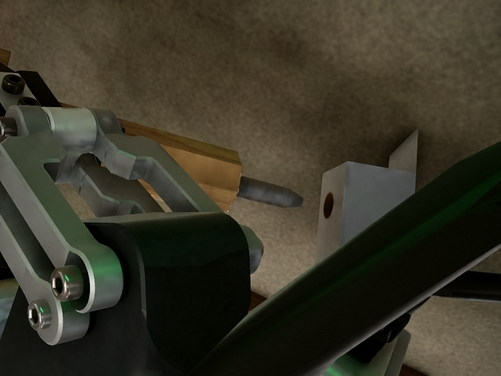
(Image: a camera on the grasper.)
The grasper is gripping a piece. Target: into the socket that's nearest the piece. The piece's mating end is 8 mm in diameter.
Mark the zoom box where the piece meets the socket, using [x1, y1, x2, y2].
[200, 160, 360, 320]
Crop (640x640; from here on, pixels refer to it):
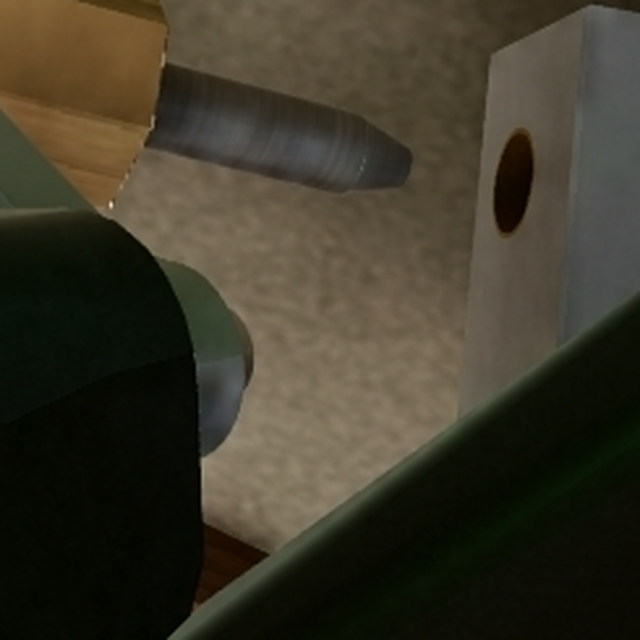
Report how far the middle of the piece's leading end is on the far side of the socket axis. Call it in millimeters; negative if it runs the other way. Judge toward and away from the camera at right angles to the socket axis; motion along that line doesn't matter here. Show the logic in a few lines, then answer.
Leading end at [402, 167], socket at [513, 182]
Gap along the axis ≈ 13.2 mm
Pushed straight in, it lands at [533, 188]
Its miss has a component of 20.7 px towards the camera
Scale that way ≈ 3.63 px/mm
Offset = 20.7 / 3.63 = 5.7 mm
Answer: -5.7
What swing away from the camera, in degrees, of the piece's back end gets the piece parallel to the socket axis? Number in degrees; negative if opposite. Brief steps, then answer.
If it were straight, the piece would be seen about 72° from end-on
It's seen about 62° from end-on
Its back end leans 72 - 62 = 10° towards the camera, so its leading end points away from the camera
Answer: 10
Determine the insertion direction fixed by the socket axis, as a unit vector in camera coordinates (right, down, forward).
[0.96, 0.15, 0.22]
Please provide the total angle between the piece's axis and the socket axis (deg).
12°
